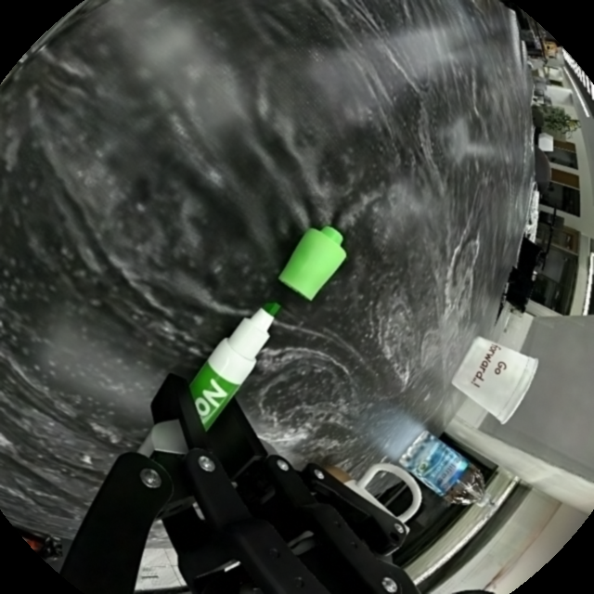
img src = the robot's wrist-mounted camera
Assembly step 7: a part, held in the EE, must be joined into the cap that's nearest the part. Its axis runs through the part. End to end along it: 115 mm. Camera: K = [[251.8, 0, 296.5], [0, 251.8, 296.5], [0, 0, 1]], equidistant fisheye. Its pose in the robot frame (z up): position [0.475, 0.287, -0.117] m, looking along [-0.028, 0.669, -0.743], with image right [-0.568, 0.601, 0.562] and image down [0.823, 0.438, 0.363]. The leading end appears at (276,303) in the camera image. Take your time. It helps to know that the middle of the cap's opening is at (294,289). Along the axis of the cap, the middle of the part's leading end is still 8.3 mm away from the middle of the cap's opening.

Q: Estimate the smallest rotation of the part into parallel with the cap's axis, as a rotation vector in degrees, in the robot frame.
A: [0, 0, 2]
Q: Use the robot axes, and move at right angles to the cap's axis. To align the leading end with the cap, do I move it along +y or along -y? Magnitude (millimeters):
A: 3.2 mm +y
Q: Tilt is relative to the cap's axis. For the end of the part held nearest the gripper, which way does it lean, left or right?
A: left
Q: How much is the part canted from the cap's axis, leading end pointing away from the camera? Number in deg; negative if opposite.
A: 2
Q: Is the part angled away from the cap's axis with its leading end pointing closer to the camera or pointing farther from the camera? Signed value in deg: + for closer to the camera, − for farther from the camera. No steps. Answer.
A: -2
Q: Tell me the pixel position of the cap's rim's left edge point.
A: (280,280)
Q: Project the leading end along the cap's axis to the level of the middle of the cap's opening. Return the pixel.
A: (288,285)
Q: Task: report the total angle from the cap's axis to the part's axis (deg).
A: 2
